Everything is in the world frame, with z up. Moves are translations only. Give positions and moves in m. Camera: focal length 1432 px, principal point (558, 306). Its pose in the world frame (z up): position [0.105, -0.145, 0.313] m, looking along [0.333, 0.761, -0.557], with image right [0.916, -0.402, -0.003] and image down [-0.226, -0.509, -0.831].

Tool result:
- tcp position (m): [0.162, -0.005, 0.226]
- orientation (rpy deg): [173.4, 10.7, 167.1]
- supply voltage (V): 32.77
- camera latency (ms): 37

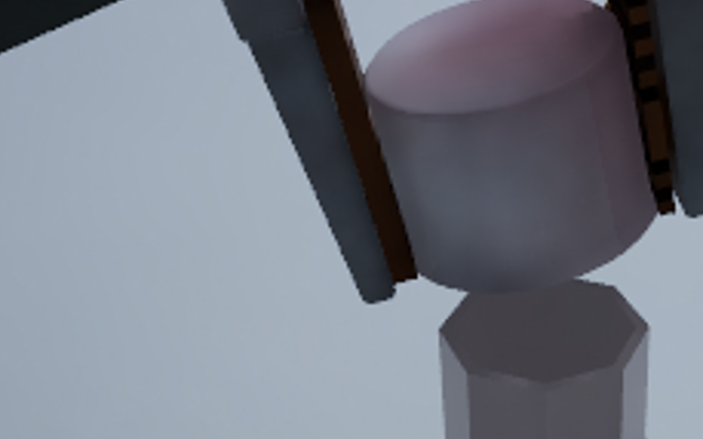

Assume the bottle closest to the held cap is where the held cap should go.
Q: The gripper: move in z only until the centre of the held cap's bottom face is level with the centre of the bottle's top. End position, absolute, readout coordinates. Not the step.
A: [0.162, -0.005, 0.218]
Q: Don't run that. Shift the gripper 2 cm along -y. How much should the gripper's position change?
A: [0.000, -0.020, 0.000]
